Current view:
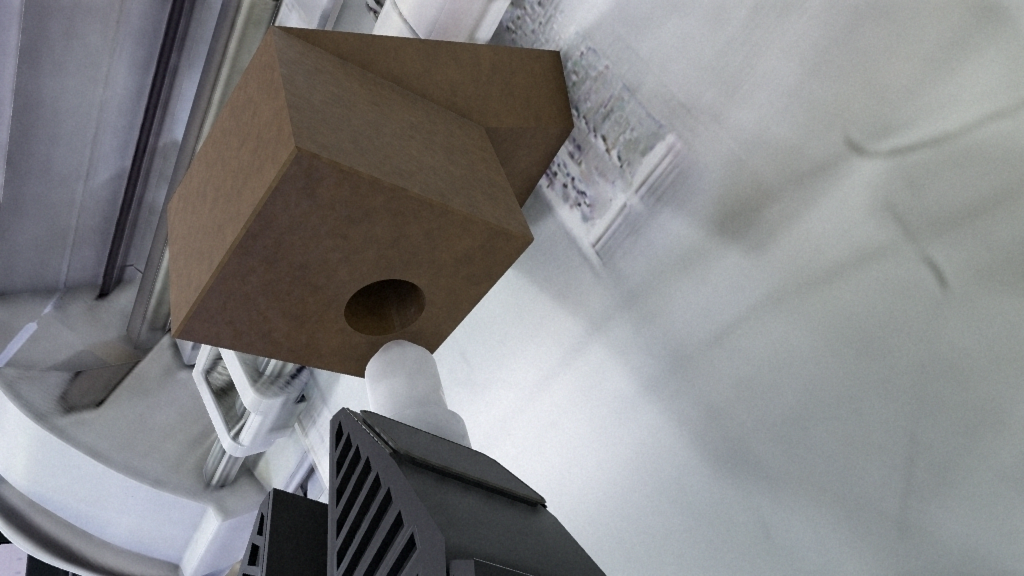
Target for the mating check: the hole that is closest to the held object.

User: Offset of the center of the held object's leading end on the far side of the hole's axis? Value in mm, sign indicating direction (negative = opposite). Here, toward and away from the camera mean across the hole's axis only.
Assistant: +7
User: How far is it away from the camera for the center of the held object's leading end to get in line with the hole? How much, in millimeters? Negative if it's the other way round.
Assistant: -7
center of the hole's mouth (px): (385, 308)
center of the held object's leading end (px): (396, 349)
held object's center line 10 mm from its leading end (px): (404, 388)
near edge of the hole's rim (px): (378, 280)
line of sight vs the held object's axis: 50°
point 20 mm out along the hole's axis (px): (406, 388)
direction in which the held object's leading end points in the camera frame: [-0.26, -0.70, 0.66]
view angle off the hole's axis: 49°
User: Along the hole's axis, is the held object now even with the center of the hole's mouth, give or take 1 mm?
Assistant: no
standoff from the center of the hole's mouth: 5 mm
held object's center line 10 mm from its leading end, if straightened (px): (406, 389)
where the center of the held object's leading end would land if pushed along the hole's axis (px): (390, 329)
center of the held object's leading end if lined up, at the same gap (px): (390, 328)
